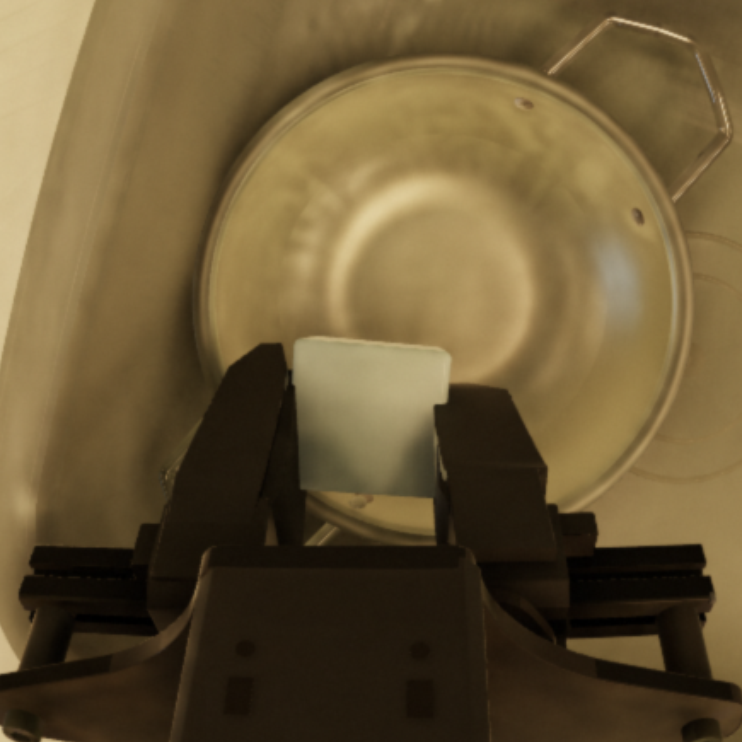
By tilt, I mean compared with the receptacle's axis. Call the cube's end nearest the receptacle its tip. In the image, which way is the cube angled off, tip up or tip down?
Tip down

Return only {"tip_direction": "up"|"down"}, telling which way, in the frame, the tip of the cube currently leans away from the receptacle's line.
{"tip_direction": "down"}

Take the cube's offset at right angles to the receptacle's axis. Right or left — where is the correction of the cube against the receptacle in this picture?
Right

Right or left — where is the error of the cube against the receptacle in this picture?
Left

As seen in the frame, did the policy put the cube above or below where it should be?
Below

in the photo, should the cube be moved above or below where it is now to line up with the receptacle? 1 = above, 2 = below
1

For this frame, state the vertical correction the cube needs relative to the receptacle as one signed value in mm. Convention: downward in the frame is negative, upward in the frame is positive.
+18 mm

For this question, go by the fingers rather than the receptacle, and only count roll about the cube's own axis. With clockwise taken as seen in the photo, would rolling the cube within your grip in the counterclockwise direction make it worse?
No

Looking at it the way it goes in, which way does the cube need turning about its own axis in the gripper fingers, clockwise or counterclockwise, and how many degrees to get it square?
5° counterclockwise
